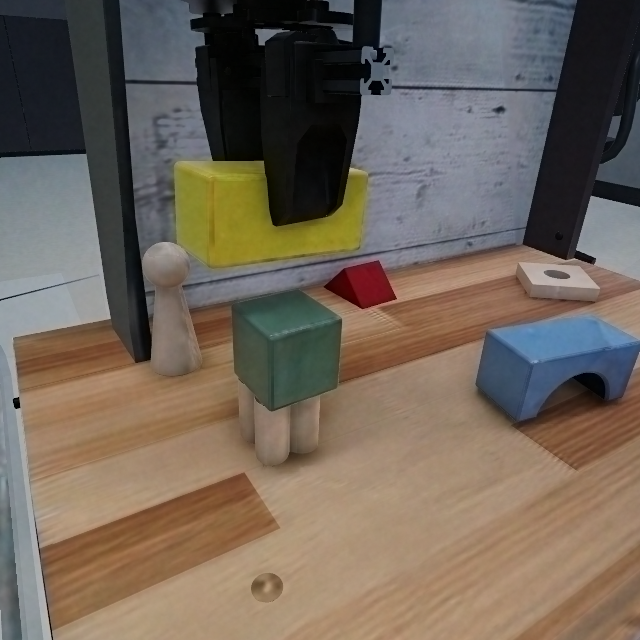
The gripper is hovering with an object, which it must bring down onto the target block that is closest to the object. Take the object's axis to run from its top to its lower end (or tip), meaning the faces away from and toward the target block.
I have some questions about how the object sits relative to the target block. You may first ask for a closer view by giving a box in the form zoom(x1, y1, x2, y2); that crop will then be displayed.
zoom(90, 120, 400, 430)
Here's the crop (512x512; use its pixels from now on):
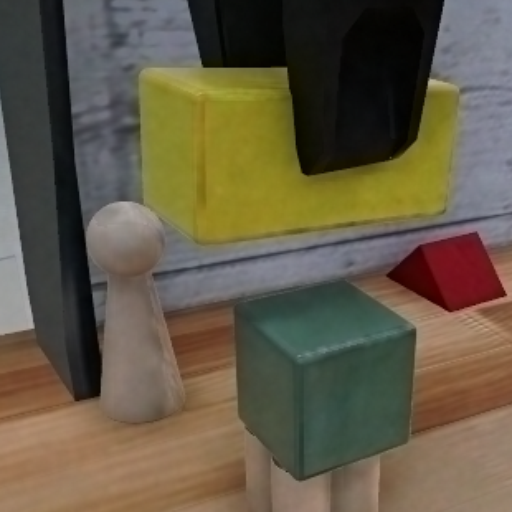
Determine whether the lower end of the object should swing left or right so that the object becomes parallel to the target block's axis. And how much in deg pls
2° right
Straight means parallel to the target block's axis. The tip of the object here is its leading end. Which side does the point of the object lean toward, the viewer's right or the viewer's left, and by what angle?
The viewer's left, 2°
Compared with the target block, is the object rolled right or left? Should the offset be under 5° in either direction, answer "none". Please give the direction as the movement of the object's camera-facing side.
none
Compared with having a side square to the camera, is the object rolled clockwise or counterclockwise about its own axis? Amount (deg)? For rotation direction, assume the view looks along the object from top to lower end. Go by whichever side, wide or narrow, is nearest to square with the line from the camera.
30° counterclockwise
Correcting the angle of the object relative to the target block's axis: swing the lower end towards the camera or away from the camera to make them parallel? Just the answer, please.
away
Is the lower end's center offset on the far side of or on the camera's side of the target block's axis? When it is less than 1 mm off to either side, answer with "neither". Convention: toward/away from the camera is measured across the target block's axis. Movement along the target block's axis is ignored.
far side
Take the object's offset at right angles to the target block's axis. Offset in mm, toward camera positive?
-19 mm
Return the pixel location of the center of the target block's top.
(323, 312)
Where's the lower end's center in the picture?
(300, 212)
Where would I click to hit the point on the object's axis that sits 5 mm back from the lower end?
(301, 190)
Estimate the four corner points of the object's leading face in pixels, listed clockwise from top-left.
(141, 208), (376, 185), (448, 217), (197, 250)
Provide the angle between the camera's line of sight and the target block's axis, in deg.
65
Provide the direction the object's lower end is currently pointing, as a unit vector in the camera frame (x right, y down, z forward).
[-0.08, 0.91, 0.41]
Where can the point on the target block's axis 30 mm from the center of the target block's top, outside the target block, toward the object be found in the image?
(324, 169)
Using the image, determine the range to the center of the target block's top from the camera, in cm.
17.2 cm
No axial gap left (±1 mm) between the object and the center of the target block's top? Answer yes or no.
no
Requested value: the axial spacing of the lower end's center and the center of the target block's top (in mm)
15
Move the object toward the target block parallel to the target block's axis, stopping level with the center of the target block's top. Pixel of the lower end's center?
(300, 276)
